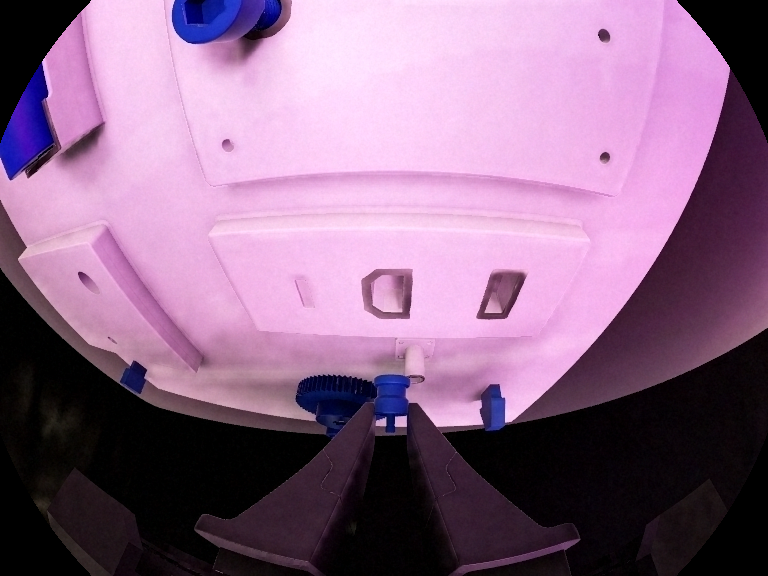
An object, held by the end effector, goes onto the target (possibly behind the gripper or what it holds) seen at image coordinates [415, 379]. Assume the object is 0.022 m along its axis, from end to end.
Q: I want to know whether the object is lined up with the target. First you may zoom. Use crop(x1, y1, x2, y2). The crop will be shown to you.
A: crop(330, 360, 450, 480)
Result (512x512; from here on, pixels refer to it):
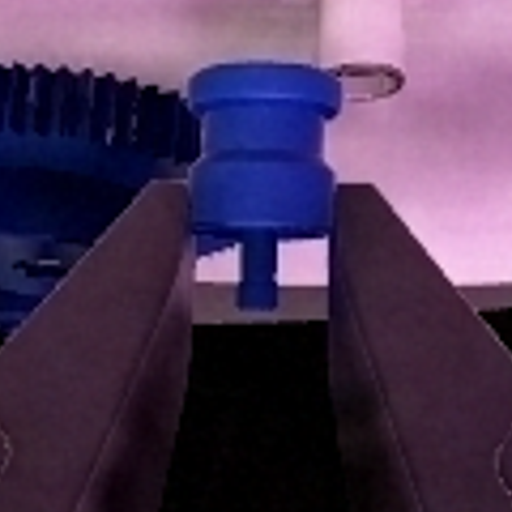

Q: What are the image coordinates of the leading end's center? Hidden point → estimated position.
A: (265, 78)

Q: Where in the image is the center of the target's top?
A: (363, 84)

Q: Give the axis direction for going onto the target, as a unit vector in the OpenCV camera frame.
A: [0.05, -0.73, 0.68]

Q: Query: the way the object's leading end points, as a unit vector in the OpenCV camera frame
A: [0.04, -0.84, 0.54]

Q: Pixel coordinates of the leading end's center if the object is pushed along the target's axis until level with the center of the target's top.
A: (265, 58)

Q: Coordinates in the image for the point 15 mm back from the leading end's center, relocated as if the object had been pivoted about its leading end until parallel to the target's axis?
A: (259, 227)

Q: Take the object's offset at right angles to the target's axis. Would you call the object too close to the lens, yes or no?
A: Yes

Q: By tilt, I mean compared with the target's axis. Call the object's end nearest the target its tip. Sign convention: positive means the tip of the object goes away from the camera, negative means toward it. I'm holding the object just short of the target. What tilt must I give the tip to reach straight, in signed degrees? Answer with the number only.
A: 10

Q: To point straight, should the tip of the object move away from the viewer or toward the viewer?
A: away

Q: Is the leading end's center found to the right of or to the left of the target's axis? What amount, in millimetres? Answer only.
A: 9.5 mm left

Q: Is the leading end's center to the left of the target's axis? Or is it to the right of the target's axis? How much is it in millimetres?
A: 9.5 mm left

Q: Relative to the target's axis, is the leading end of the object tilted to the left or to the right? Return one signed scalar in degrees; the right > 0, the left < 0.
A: 0
